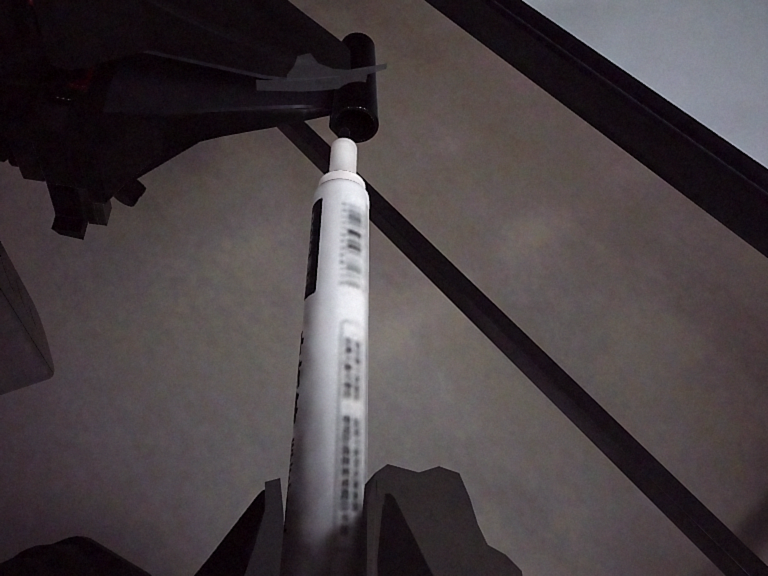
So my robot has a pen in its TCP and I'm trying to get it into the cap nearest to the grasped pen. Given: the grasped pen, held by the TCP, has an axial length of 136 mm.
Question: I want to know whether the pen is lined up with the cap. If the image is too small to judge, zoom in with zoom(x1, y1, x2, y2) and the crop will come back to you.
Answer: zoom(280, 90, 410, 220)
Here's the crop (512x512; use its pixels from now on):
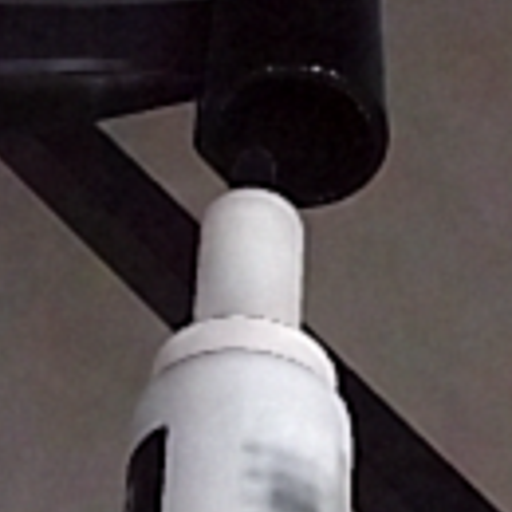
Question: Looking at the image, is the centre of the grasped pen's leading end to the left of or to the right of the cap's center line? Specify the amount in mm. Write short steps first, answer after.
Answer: Leading end at (255, 152), cap at (294, 141)
Gap along the axis ≈ 1.6 mm
Pushed straight in, it lands at (255, 137)
Its miss has a component of 38.5 px to the left
Scale that way ≈ 13.27 px/mm
Offset = 38.5 / 13.27 = 2.9 mm
Answer: 2.9 mm left
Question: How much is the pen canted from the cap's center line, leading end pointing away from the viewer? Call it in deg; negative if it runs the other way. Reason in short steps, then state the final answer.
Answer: If it were straight, the pen would be seen about 43° from end-on
It's seen about 42° from end-on
Its tail end leans 43 - 42 = 1° toward the viewer, so its leading end points away from the viewer
Answer: 1
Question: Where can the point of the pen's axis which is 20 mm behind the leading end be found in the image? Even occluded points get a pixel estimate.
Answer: (245, 350)
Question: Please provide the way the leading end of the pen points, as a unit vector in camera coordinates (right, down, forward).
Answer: [-0.01, -0.85, 0.52]
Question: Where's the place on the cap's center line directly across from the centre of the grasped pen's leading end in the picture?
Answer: (293, 156)
